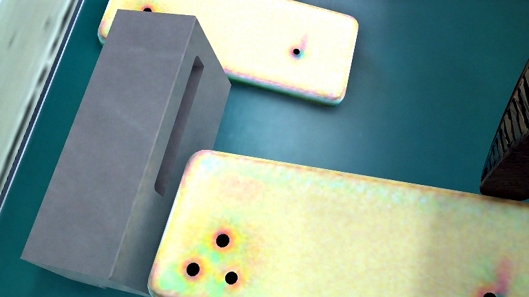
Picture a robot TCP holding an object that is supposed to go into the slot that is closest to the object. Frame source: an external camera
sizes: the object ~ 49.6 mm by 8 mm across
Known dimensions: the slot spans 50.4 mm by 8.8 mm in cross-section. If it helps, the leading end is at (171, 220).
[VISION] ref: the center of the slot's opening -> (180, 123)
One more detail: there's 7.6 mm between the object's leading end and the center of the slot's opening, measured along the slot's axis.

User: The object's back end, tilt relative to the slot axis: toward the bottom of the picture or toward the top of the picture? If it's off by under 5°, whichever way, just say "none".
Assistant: none
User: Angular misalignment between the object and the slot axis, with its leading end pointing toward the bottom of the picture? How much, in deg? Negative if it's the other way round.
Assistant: 0
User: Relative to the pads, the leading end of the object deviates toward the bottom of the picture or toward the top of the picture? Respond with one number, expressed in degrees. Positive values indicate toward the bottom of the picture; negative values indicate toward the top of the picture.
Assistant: -1
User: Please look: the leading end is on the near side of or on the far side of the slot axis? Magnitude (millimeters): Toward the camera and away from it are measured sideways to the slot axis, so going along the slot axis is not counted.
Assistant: 10.4 mm to the near side
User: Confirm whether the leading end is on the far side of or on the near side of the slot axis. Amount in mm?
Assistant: 10.4 mm to the near side
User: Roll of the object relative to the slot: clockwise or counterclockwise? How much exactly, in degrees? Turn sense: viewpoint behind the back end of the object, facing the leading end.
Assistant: 2° clockwise
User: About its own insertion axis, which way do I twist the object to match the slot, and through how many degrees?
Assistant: Counterclockwise, through 2 degrees.
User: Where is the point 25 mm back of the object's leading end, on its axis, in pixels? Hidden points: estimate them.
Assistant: (245, 236)
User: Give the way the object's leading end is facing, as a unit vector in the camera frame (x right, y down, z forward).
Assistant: [-0.95, -0.15, 0.28]
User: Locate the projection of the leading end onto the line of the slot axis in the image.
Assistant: (200, 126)
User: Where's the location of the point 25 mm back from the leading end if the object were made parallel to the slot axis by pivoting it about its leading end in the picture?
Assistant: (246, 235)
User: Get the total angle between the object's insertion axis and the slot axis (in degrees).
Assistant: 1
